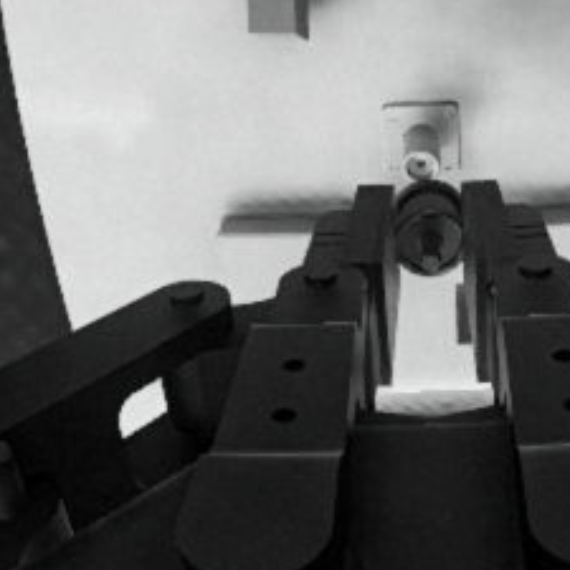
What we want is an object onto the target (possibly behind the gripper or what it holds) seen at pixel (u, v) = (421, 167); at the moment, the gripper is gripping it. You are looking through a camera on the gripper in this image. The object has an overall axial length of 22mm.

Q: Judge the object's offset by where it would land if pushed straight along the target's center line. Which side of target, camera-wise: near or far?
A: Far.
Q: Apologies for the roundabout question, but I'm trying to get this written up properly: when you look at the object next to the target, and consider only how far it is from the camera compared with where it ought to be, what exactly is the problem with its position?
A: It's too far from the camera
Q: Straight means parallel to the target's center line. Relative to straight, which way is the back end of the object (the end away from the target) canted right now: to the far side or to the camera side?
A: Camera side
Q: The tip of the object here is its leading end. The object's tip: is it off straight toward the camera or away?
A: Away, by 4°.
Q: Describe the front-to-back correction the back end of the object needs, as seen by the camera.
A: Leaning away from the camera
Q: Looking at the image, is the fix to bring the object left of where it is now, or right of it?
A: The fix is to bring it left.
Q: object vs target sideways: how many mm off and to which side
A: 1.6 mm, right
